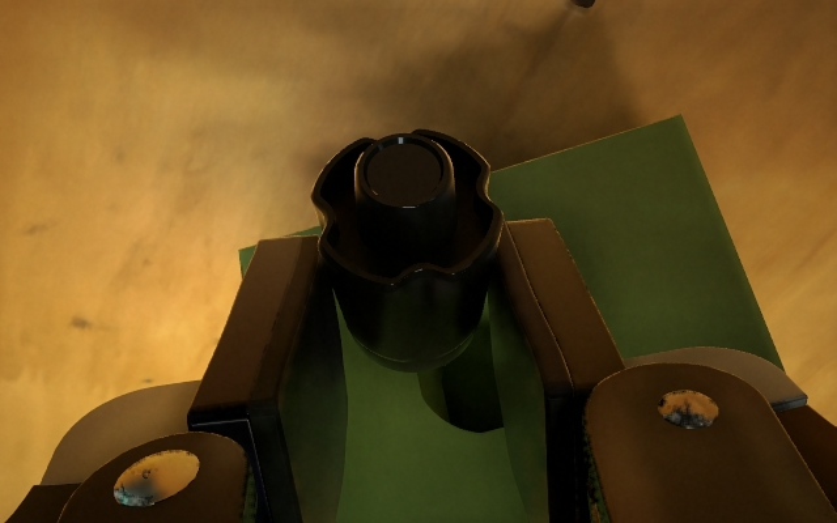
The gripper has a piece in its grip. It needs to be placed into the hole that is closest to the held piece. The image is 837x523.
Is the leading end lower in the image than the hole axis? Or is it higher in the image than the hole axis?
Higher

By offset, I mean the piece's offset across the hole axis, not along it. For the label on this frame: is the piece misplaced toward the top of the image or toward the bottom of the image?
Top

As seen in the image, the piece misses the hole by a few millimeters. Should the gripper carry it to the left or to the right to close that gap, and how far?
To the right, 7 mm

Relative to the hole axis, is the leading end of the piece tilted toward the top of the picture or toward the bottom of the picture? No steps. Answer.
Down

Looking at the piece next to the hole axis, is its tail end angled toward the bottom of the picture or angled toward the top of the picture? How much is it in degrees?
7.7 degrees up

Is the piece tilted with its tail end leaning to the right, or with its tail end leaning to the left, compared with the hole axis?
Right

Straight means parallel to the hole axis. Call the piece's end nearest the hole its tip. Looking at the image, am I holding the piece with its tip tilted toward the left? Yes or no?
Yes
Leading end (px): (413, 313)
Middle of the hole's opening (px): (488, 353)
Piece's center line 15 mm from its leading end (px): (408, 247)
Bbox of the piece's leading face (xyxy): [348, 257, 478, 374]
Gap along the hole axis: 13 mm
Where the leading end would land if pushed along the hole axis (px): (439, 345)
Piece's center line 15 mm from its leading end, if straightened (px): (376, 267)
